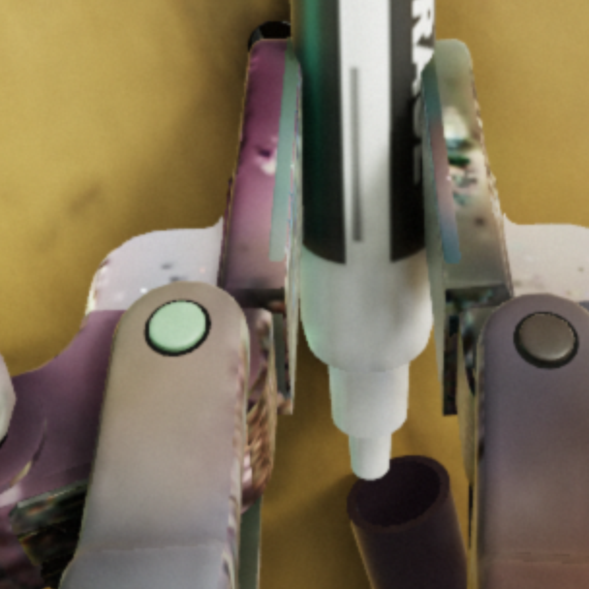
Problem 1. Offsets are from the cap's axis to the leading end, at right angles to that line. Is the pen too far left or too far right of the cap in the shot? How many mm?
Left, 3 mm

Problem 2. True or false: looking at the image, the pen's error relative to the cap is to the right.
False

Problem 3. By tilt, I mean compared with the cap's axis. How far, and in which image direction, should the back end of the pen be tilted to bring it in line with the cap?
12° to the left

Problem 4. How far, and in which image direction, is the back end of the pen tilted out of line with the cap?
12° to the right

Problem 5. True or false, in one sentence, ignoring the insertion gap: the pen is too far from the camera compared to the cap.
False, it is not too far from the camera.

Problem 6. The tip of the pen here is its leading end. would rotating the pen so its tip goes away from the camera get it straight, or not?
no

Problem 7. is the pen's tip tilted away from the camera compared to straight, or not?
yes

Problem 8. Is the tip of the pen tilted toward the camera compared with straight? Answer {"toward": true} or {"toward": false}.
{"toward": false}
